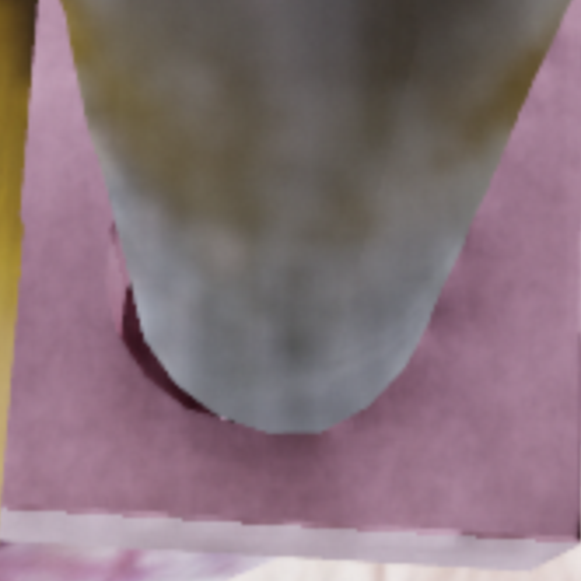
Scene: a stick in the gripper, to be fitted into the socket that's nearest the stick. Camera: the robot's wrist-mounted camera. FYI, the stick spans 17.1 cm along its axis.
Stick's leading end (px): (283, 281)
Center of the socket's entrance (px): (253, 271)
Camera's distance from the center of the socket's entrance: 19.4 cm
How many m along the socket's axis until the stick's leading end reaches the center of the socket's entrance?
Hard to tell from nearly end-on: about 0.0000 to 0.0180 m. A side view would help.
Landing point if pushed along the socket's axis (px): (279, 312)
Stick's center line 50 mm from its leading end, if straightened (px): (303, 120)
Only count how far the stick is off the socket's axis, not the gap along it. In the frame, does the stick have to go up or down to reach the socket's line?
It has to go up in the frame.
